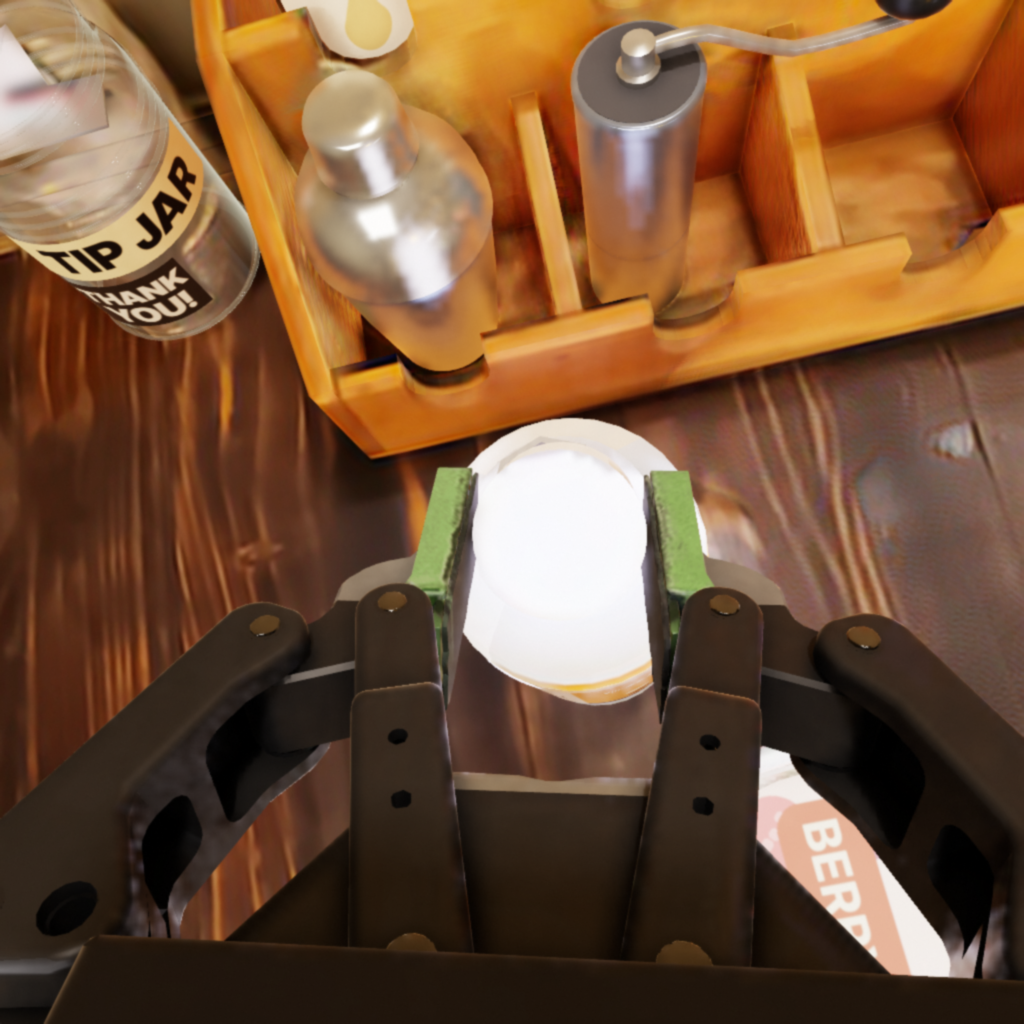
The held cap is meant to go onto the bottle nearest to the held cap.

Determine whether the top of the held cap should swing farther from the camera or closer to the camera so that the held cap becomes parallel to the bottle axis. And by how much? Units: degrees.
24 degrees farther

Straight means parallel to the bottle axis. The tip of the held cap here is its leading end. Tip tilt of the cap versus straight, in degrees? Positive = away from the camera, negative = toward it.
+24°

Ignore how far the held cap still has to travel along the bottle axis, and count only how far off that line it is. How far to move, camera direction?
9 mm away from the camera.

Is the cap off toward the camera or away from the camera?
toward the camera

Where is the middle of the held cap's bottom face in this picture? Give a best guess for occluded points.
(561, 519)

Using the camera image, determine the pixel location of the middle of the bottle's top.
(549, 493)

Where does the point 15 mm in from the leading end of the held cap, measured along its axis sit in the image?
(559, 533)

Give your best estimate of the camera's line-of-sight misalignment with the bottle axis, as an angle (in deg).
17

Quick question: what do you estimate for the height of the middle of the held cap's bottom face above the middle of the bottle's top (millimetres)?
7

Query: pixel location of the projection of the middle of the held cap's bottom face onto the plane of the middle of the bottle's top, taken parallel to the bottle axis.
(564, 528)
